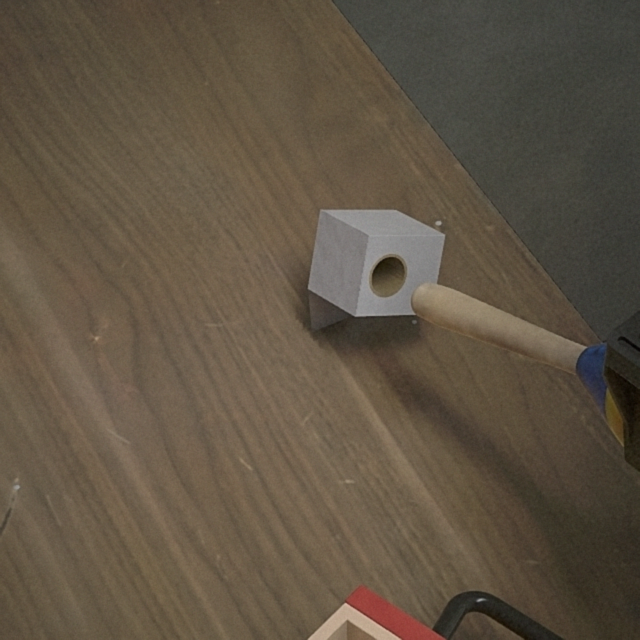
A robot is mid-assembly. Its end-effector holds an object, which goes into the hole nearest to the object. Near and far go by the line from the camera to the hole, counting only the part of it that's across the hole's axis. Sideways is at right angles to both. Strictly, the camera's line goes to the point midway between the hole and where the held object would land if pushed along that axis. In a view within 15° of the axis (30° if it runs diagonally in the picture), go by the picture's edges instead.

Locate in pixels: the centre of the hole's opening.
(388,275)

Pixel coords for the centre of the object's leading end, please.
(420,297)

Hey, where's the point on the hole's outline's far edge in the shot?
(401,283)

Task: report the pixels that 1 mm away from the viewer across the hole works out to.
1.8

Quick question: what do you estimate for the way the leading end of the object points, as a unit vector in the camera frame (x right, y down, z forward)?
[-0.62, -0.27, 0.74]

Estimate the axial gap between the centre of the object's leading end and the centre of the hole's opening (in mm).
32.4 mm

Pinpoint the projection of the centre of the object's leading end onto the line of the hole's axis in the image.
(430,298)

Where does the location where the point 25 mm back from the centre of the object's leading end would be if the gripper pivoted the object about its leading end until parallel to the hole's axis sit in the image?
(454,316)

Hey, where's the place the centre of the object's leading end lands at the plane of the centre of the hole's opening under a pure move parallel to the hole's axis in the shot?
(379,274)

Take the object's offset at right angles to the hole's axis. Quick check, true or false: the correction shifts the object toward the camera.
False

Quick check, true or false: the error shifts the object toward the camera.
True

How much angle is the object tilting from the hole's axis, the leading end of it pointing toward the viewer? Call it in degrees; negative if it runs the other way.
+5

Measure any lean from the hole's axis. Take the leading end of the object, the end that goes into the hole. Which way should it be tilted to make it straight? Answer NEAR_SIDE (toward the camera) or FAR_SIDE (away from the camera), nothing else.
FAR_SIDE

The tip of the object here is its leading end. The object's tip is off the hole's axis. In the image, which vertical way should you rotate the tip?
Up
